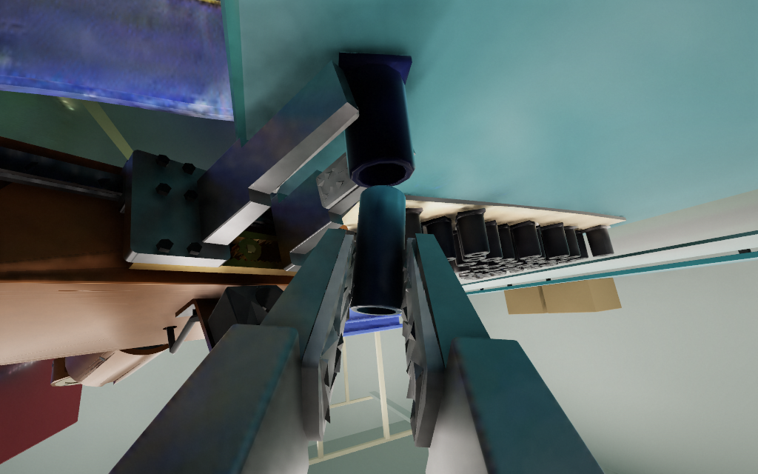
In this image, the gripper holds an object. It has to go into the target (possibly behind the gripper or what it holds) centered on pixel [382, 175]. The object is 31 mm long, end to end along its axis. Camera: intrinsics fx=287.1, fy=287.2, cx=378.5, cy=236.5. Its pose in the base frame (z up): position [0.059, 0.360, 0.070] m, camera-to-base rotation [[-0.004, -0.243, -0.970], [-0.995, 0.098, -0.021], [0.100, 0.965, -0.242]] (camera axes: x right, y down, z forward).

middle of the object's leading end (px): [382, 197]
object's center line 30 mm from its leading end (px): [376, 306]
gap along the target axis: 7.0 mm
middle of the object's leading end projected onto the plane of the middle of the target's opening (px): [380, 174]
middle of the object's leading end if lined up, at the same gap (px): [384, 198]

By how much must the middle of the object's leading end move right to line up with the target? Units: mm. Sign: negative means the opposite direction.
0.5

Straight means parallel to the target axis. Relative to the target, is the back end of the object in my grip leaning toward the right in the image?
No

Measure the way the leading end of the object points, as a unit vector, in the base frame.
[-0.18, -0.15, -0.97]

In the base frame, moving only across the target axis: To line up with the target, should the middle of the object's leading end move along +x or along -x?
-x

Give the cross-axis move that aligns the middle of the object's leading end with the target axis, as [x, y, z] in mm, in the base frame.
[-1.1, -0.5, 0.0]

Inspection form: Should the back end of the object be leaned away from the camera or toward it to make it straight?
The back end should be leaned 11° away from the camera.

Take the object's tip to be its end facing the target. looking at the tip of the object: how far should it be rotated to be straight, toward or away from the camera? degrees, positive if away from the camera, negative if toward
-11°

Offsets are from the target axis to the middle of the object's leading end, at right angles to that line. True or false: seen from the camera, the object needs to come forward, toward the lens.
False

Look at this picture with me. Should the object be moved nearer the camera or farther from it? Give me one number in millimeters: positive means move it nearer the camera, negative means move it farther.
-1.1 mm
